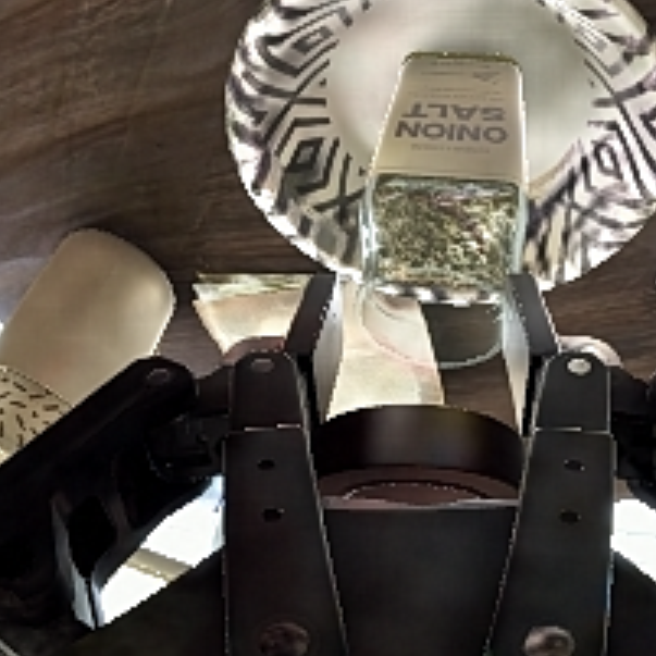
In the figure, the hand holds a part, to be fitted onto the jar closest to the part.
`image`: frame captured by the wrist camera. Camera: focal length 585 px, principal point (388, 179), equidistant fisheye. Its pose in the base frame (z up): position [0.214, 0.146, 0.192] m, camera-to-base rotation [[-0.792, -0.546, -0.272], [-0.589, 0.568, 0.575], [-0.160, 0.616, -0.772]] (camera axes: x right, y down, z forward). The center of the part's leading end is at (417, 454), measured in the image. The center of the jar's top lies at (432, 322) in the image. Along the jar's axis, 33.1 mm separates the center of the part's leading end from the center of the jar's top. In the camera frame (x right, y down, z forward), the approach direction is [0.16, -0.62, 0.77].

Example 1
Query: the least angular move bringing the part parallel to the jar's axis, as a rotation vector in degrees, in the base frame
[-3, 4, 0]
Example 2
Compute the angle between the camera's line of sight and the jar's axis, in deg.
52°
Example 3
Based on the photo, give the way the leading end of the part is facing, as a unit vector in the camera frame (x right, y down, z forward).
[0.07, -0.62, 0.78]
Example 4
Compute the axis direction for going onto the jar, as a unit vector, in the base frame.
[0.00, 0.00, -1.00]
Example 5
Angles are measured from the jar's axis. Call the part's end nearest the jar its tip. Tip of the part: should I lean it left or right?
Right.
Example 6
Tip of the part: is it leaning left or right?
Left.
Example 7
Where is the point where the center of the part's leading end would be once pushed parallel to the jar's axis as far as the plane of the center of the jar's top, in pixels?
(435, 329)
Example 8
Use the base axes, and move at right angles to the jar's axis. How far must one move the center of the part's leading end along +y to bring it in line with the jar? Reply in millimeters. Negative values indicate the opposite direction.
-1.6
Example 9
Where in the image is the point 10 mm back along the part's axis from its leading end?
(414, 498)
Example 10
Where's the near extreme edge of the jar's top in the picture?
(440, 267)
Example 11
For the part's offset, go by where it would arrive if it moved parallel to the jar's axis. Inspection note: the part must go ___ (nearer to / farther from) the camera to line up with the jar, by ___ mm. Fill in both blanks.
Nearer to, 2.5 mm
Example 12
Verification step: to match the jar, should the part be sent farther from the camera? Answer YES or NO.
NO
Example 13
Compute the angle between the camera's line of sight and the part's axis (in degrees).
65°
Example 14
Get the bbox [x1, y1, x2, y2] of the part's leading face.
[311, 403, 524, 490]
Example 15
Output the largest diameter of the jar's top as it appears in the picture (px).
161 px
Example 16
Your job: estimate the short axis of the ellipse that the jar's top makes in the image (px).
97 px
